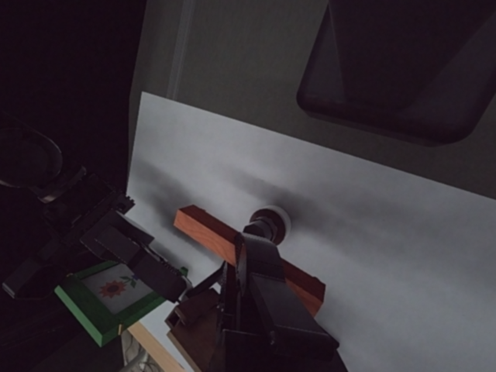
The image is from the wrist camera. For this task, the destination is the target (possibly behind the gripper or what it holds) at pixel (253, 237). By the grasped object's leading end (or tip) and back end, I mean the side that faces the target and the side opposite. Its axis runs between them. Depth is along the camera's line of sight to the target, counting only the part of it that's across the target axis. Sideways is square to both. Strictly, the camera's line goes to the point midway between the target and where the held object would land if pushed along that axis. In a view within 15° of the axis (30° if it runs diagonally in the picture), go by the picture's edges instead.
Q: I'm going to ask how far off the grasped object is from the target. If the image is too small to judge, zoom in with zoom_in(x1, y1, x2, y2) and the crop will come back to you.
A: zoom_in(170, 180, 340, 350)
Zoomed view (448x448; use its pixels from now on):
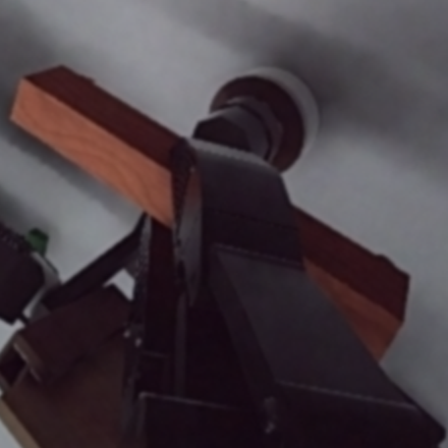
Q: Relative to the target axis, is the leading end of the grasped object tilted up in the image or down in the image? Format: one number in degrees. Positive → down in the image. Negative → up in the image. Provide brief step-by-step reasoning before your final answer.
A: Leading end at [222, 161]
10 mm back along its center line: [212, 170]
If it were straight, that would be at [211, 169]
The difference has a component of 1.4 px down in the image
At about 2.53 px/mm, that's 1.4 / 2.53 = 0.6 mm
Its back end leans asin(0.6 / 10) = 3° that way, so its leading end points up in the image
=> -3
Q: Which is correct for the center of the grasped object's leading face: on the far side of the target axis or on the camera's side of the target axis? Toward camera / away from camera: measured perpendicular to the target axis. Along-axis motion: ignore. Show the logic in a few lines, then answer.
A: Leading end at [222, 161], target at [219, 151]
Gap along the axis ≈ 6.1 mm
Pushed straight on, it lands at [228, 156]
Its miss has a component of 4.3 px towards the camera
Scale that way ≈ 1.95 px/mm
Offset = 4.3 / 1.95 = 2.2 mm
=> camera's side
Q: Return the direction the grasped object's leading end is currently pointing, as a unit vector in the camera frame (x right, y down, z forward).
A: [0.43, -0.13, 0.89]
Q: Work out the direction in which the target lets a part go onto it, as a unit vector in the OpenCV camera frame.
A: [0.47, -0.09, 0.88]
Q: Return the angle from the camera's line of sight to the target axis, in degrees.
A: 33°
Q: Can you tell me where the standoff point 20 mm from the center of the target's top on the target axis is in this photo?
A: [197, 167]
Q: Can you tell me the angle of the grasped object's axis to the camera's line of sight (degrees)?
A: 33°
